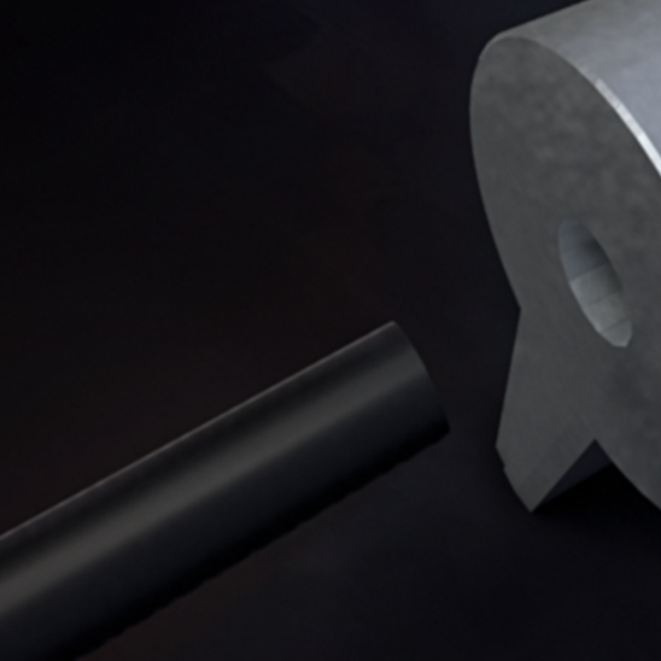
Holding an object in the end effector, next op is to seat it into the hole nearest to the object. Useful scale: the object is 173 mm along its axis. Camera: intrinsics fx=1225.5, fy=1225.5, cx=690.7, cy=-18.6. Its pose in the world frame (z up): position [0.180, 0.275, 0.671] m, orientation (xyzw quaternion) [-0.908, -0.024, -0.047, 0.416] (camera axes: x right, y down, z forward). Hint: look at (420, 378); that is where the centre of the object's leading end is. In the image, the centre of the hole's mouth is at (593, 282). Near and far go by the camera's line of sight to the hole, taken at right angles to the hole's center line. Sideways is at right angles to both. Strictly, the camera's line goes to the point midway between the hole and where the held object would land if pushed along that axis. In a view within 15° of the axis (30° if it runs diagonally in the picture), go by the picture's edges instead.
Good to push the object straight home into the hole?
Not yet. Tilt the object's back end 3° toward the top of the picture and 4° to the near side, pivoting on its leading end. Then push it straight in.
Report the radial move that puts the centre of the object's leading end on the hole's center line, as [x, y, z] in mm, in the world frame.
[-0.4, 0.5, 0.0]
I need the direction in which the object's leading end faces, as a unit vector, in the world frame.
[0.81, 0.58, 0.09]
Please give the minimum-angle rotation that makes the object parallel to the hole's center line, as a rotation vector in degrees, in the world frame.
[-3, 4, 0]
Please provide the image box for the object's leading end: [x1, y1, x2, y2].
[392, 321, 449, 435]
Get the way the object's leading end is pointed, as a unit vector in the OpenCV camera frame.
[0.81, -0.38, 0.44]
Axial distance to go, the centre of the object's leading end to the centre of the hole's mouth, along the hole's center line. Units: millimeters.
20 mm
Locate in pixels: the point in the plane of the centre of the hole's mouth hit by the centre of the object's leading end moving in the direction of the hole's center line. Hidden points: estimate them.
(596, 287)
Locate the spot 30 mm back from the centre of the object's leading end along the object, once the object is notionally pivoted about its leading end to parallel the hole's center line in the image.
(100, 543)
